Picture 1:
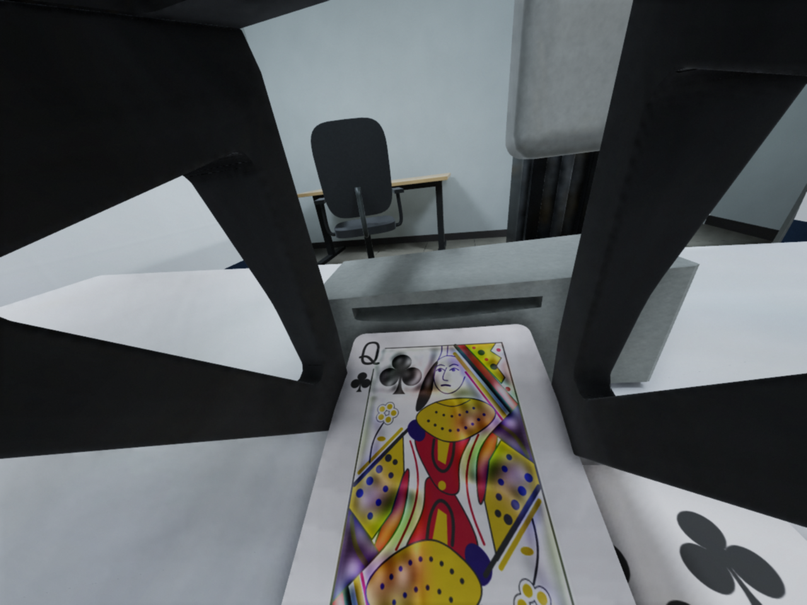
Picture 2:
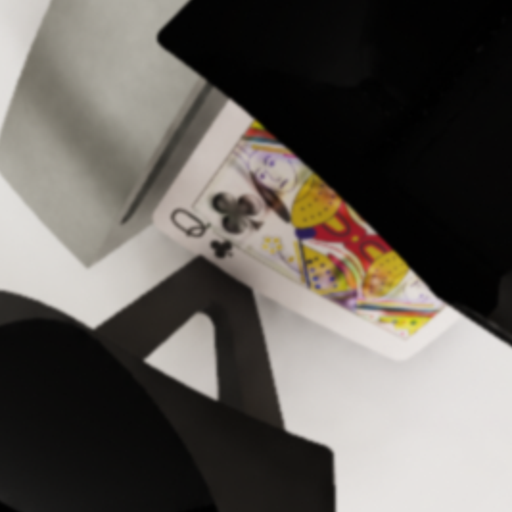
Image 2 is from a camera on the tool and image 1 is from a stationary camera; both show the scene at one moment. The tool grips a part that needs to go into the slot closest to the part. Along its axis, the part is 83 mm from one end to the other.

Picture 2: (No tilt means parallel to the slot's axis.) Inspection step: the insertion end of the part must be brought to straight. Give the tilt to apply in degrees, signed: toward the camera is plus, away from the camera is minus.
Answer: -13.0°
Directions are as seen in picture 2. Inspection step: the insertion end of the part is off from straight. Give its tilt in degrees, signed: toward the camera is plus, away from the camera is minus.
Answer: 13.0°
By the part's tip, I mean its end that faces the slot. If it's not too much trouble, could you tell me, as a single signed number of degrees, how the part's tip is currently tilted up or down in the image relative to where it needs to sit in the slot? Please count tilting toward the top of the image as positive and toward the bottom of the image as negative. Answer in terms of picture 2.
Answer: -4.9°
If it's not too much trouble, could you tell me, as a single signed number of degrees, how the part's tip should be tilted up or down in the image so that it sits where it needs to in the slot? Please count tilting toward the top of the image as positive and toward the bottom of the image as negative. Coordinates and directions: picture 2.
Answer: +4.9°
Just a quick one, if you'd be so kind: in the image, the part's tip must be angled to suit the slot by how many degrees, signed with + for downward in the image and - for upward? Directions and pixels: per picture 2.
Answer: -4.9°
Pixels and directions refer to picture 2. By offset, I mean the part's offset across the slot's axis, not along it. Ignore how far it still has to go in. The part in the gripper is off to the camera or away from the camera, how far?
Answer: Away from the camera, 5.4 mm.
